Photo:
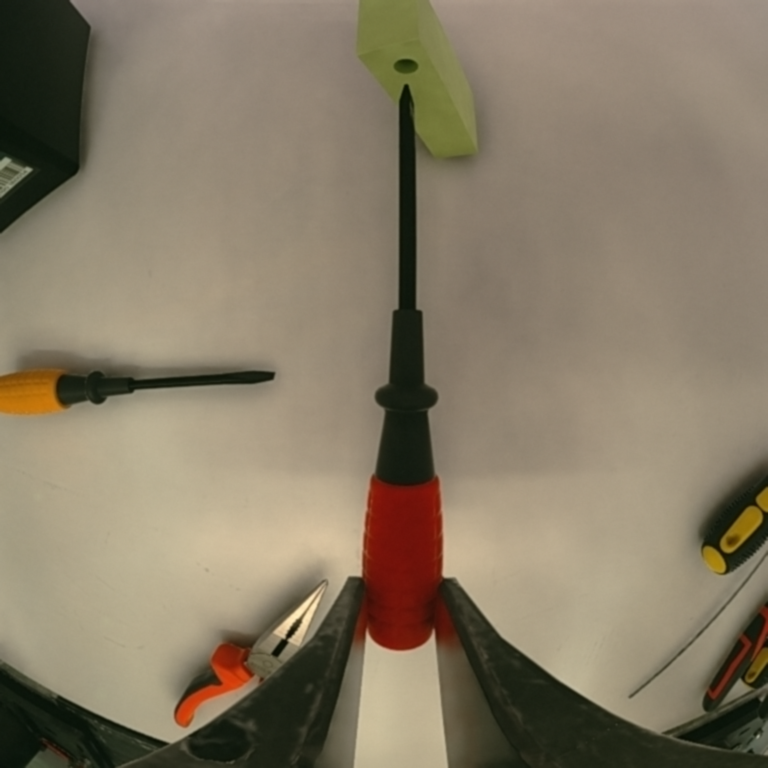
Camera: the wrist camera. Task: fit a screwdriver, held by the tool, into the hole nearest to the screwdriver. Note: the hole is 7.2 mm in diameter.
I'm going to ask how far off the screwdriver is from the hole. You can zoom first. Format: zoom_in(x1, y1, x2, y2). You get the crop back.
zoom_in(350, 50, 480, 180)
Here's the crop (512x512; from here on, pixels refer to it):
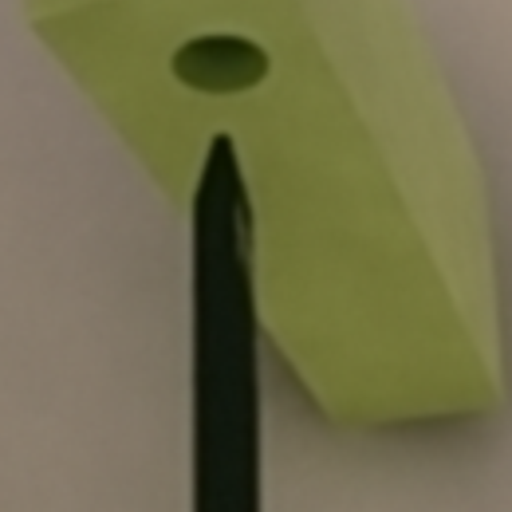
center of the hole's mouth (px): x=220, y=64
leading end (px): x=222, y=137
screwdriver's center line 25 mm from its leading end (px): x=226, y=428
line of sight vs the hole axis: 49°
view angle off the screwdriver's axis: 54°
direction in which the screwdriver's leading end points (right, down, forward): [0.01, -0.99, -0.12]

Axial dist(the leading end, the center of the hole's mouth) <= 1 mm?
no
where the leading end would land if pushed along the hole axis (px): x=221, y=80

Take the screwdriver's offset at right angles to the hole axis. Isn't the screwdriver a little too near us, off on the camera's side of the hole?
No

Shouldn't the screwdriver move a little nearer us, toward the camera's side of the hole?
Yes

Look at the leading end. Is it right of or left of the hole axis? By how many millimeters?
0 mm

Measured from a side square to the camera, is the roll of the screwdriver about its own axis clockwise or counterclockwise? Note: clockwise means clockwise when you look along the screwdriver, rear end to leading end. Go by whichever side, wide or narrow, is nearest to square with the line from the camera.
counterclockwise
